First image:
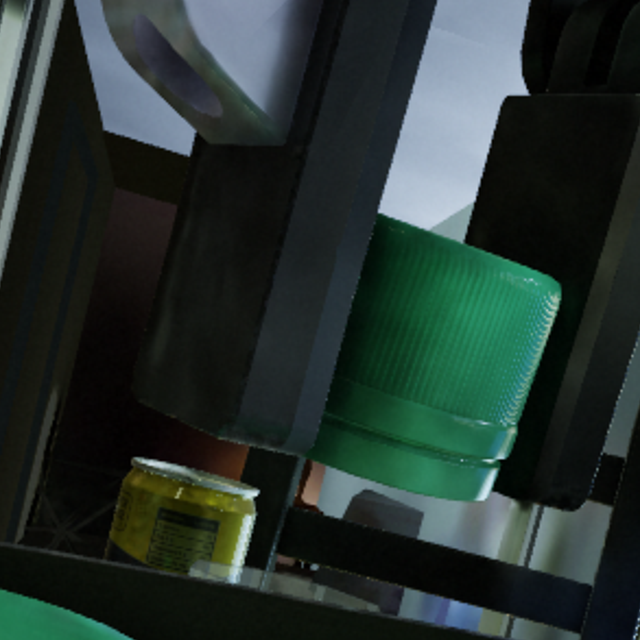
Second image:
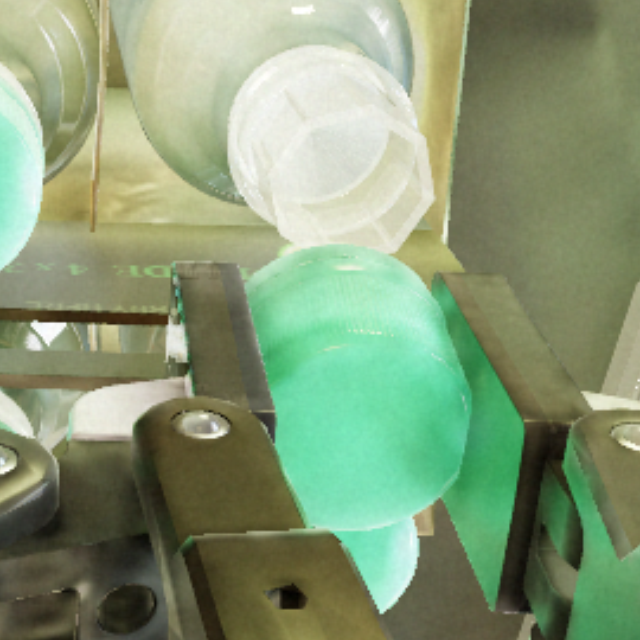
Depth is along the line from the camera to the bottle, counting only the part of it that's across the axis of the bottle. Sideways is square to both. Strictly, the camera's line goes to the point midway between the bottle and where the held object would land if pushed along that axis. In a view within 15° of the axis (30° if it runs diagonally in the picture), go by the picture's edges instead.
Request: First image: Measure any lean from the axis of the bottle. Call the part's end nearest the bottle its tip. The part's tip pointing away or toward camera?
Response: away

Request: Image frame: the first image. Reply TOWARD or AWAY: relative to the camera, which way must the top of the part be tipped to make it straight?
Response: AWAY

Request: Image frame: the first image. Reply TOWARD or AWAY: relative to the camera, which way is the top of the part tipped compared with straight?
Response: TOWARD

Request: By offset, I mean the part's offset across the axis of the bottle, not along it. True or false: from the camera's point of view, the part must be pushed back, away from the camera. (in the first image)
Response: True

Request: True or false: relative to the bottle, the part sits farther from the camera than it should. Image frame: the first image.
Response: False

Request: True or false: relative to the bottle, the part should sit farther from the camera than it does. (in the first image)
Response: True

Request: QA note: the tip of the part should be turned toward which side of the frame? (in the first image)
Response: Right

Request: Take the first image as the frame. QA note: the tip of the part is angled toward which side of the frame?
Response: Left

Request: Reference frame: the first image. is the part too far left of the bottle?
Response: no

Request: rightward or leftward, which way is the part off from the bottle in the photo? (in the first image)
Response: rightward
